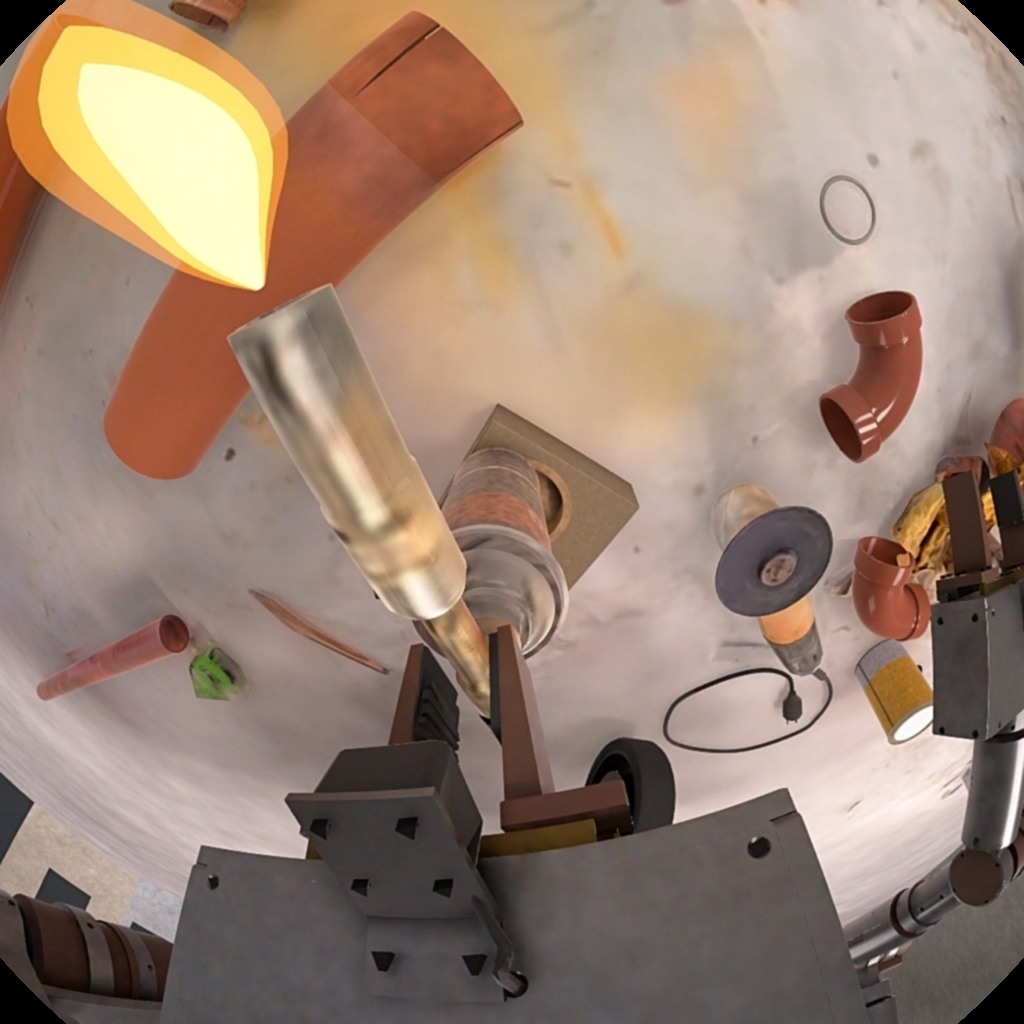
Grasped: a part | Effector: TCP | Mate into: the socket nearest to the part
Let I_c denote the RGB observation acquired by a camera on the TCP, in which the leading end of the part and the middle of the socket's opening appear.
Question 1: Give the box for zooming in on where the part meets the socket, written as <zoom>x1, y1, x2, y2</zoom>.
<zoom>270, 350, 750, 830</zoom>
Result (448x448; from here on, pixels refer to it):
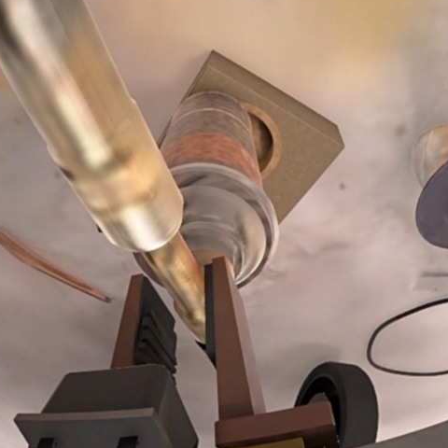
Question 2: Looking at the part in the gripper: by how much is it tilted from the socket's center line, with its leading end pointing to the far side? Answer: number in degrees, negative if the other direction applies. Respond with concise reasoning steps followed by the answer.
Leading end at (210, 130)
50 mm back along its center line: (208, 151)
If it were straight, that would be at (204, 162)
The difference has a component of 10.9 px to the near side
At about 1.23 px/mm, that's 10.9 / 1.23 = 8.9 mm
Its back end leans asin(8.9 / 50) = 10° that way, so its leading end points to the far side
=> 10
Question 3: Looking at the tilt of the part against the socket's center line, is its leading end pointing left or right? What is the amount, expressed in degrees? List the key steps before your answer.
Leading end at (210, 130)
50 mm back along its center line: (208, 151)
If it were straight, that would be at (204, 162)
The difference has a component of 2.7 px right
At about 1.42 px/mm, that's 2.7 / 1.42 = 1.9 mm
Its back end leans asin(1.9 / 50) = 2° that way, so its leading end points left
=> Left, 2°
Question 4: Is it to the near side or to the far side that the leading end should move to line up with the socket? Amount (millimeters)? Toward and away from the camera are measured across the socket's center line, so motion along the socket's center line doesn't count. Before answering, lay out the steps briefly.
Leading end at (210, 130), socket at (231, 146)
Gap along the axis ≈ 5.8 mm
Pushed straight in, it lands at (211, 127)
Its miss has a component of 16.1 px to the near side
Scale that way ≈ 1.07 px/mm
Offset = 16.1 / 1.07 = 15.0 mm
=> Far side, 15.0 mm
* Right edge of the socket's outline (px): (273, 153)
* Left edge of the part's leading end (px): (170, 125)
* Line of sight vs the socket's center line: 29°
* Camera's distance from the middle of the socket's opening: 36.5 cm
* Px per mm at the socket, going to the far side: 1.0
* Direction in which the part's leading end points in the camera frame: [0.00, -0.33, 0.94]
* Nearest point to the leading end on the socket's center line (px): (231, 150)
